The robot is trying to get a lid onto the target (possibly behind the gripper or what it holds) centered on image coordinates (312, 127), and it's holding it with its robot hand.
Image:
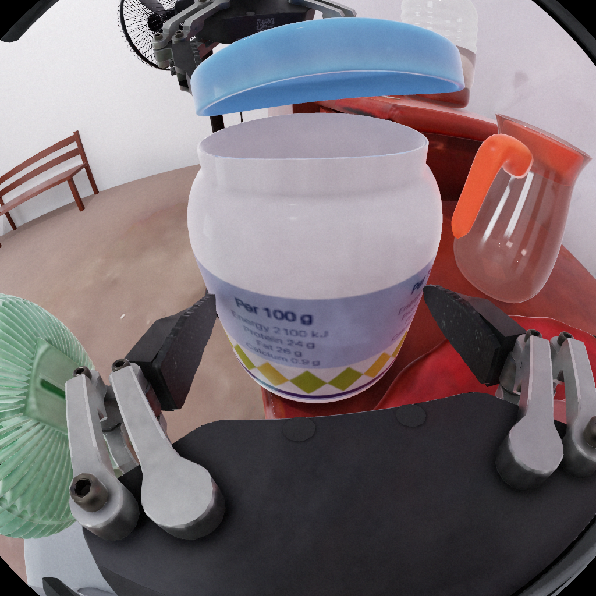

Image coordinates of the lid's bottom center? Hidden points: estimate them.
[329, 92]

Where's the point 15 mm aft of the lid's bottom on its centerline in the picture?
[324, 62]

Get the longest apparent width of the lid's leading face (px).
270 px

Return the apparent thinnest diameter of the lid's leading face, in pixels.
34 px

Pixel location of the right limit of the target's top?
[422, 133]

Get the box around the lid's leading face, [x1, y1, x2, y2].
[195, 69, 464, 116]

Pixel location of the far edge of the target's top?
[314, 112]

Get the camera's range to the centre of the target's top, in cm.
14.0 cm

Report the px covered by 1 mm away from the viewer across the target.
0.4

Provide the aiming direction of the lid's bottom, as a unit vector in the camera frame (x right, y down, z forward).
[0.16, 0.79, 0.59]

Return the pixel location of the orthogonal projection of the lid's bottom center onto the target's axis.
[310, 91]

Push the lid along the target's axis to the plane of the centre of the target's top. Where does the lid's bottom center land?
[329, 128]

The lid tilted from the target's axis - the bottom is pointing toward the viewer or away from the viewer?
toward

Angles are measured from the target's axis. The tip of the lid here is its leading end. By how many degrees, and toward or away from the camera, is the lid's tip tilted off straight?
9 degrees, toward the camera.

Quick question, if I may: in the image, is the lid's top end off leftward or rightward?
It is off 6° leftward.

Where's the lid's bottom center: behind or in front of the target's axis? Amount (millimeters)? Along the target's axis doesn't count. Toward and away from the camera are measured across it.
Can't tell exactly from this view: probably between 7.0 mm in front and 5.0 mm behind. A closer look or another angle would help.
